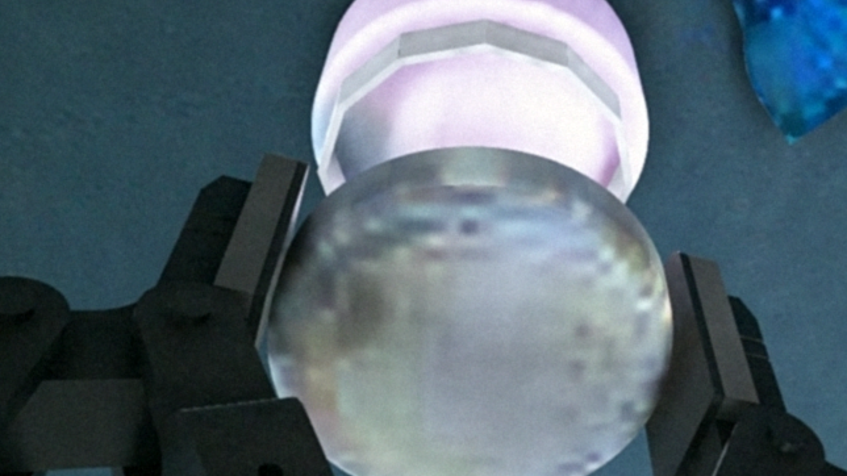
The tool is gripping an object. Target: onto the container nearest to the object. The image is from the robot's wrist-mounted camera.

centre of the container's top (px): [477, 179]
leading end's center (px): [473, 316]
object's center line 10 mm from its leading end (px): [472, 358]
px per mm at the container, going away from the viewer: 4.6
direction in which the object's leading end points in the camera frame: [-0.05, -0.50, 0.87]
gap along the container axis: 30.4 mm
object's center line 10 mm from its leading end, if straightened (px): [471, 365]
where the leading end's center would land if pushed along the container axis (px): [477, 193]
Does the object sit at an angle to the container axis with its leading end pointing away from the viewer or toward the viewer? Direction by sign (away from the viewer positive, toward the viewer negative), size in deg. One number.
7
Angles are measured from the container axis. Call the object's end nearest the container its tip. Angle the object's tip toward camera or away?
toward
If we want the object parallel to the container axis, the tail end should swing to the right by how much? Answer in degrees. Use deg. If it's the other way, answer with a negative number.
0
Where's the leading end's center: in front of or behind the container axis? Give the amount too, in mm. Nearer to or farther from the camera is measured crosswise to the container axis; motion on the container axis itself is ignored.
3.0 mm behind
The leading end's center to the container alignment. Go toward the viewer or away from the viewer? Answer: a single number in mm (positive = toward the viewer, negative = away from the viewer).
3.0
